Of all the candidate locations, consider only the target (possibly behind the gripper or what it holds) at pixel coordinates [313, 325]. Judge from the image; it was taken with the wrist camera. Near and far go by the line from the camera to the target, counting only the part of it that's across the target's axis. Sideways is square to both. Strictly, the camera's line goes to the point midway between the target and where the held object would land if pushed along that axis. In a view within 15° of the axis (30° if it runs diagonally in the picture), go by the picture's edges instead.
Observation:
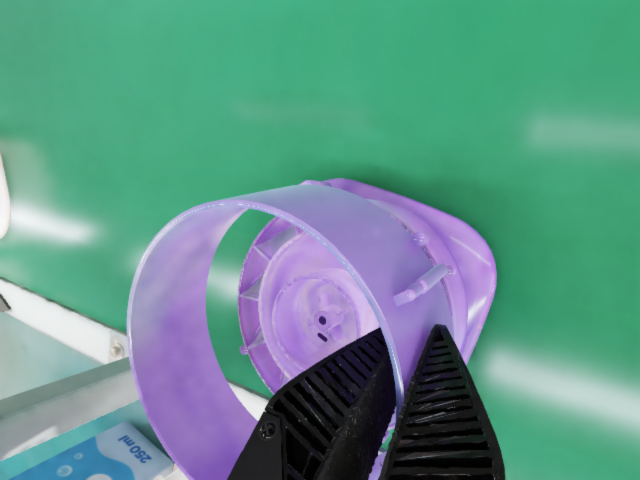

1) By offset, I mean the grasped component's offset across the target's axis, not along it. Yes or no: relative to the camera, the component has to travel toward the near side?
No

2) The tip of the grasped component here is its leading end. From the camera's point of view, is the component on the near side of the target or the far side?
The near side.

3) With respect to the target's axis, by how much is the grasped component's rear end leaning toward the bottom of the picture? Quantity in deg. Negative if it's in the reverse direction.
3
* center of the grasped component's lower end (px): (309,326)
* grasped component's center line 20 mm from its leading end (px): (284,341)
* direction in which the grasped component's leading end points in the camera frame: [0.48, -0.12, 0.87]
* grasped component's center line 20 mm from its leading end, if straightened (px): (284,338)
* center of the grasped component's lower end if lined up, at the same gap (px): (295,333)
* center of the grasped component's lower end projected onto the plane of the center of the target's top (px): (326,318)
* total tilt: 3 degrees
